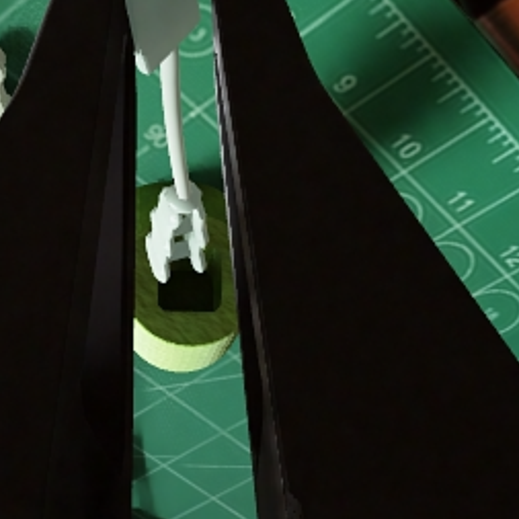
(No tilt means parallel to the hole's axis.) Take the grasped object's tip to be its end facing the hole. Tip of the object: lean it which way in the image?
Right
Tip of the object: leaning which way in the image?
Left
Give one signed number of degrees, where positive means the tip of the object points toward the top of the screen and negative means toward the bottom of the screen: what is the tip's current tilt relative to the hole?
-8
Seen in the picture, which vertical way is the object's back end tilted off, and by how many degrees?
Up, 8°
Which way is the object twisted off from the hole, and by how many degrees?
Counterclockwise, 17°
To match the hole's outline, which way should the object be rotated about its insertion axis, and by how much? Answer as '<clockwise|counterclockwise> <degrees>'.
clockwise 17
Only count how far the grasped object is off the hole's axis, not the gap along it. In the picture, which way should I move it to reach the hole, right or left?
right
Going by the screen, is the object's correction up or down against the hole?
The correction is down on the screen.
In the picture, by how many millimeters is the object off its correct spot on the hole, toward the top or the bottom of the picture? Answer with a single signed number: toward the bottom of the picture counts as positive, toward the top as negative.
-1.7 mm
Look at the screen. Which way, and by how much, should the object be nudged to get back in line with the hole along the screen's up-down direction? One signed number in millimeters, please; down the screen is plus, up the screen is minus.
+1.7 mm
